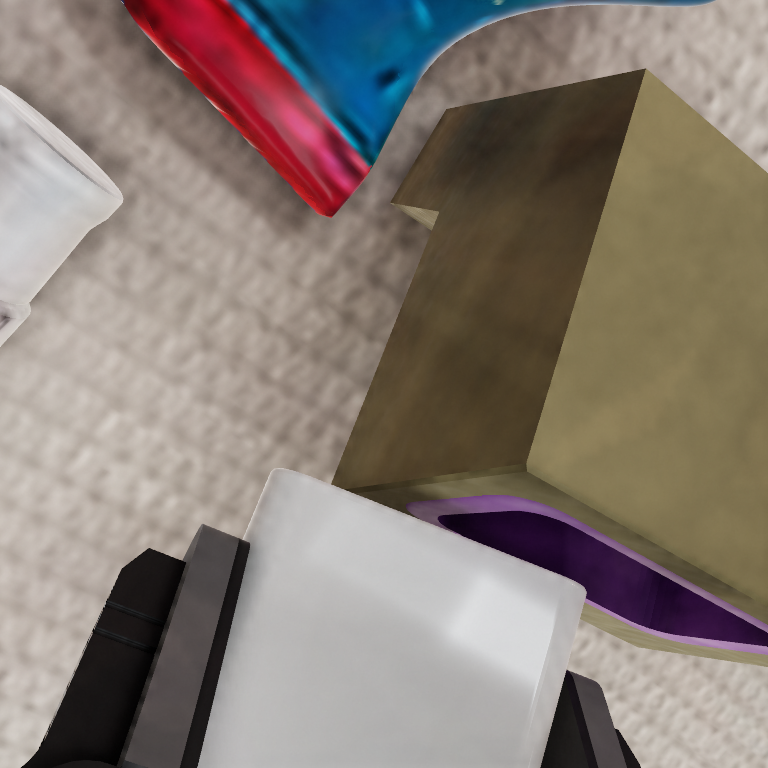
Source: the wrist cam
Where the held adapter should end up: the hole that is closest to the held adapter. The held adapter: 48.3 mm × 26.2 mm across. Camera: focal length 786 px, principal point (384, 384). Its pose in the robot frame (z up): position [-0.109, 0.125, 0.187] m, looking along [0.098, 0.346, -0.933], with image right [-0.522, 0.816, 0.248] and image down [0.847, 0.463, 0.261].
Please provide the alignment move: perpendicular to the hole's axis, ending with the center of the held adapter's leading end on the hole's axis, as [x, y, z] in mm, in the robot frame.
[-6.4, 25.4, 11.7]

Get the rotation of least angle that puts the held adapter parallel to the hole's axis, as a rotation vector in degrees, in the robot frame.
[1, -3, -1]

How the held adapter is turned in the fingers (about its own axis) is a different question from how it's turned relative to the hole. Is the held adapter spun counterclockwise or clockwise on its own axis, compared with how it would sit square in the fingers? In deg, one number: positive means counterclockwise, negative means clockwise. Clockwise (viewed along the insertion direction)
9.1

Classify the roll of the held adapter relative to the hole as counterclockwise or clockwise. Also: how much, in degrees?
18.1° counterclockwise

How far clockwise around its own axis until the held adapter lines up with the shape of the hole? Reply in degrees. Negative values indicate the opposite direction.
18.1
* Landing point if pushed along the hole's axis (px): (425, 515)

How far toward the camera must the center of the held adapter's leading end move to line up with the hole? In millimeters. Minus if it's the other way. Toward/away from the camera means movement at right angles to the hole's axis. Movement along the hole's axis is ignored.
-4
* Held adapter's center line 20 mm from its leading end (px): (374, 665)

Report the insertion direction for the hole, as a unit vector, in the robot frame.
[-0.88, 0.00, -0.48]

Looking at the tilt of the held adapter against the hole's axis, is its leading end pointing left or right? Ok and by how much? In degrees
0.2° right
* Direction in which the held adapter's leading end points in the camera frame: [0.34, -0.89, 0.31]

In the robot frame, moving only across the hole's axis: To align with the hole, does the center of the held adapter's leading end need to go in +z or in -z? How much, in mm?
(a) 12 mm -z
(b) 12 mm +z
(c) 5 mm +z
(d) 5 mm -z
b

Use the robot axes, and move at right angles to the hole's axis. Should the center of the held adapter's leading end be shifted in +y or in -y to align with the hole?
+y

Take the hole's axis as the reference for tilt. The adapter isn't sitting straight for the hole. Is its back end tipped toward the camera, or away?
Away

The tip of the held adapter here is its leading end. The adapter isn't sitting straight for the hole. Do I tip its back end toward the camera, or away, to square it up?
Toward
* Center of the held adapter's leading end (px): (419, 534)
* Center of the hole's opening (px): (606, 581)

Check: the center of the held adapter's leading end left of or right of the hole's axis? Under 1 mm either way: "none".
Left
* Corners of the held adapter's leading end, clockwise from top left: (274, 460), (600, 589), (533, 592), (267, 488)
